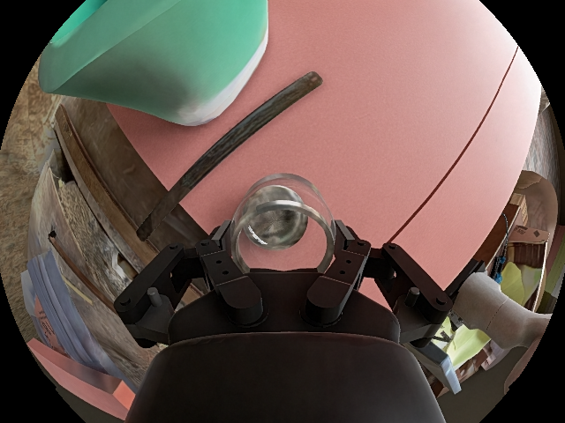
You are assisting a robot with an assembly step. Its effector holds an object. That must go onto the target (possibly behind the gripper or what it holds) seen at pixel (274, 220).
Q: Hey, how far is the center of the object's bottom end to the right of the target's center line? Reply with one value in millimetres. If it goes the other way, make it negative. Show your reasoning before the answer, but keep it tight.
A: Leading end at x=283, y=213, target at x=274, y=220
Gap along the axis ≈ 19.8 mm
Pushed straight on, it lands at x=282, y=209
Its miss has a component of 8.6 px right
Scale that way ≈ 0.99 px/mm
Offset = 8.6 / 0.99 = 8.7 mm
So: 8.7
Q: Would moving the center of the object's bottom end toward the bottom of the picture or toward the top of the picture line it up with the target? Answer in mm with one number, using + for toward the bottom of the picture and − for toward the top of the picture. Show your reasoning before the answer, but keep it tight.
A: Leading end at x=283, y=213, target at x=274, y=220
Gap along the axis ≈ 19.8 mm
Pushed straight on, it lands at x=282, y=209
Its miss has a component of 11.4 px toward the top of the picture
Scale that way ≈ 0.97 px/mm
Offset = 11.4 / 0.97 = 11.8 mm
So: 11.8
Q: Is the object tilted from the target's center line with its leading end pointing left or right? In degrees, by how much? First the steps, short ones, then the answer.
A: Leading end at x=283, y=213
50 mm back along its center line: x=282, y=242
If it were straight, that would be at x=285, y=229
The difference has a component of 2.4 px left
At about 1.5 px/mm, that's 2.4 / 1.5 = 1.6 mm
Its tail end leans asin(1.6 / 50) = 2° that way, so its leading end points right
So: 2° right
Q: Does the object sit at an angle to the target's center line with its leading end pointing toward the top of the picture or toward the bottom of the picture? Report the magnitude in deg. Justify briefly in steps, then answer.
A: Leading end at x=283, y=213
50 mm back along its center line: x=282, y=242
If it were straight, that would be at x=285, y=229
The difference has a component of 13.4 px toward the bottom of the picture
At about 1.41 px/mm, that's 13.4 / 1.41 = 9.5 mm
Its tail end leans asin(9.5 / 50) = 11° that way, so its leading end points toward the top of the picture
So: 11° up
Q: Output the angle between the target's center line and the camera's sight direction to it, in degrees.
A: 14
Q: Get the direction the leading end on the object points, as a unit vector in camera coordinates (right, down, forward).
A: [0.01, -0.38, 0.92]
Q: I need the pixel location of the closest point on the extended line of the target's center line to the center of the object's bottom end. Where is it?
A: x=273, y=226
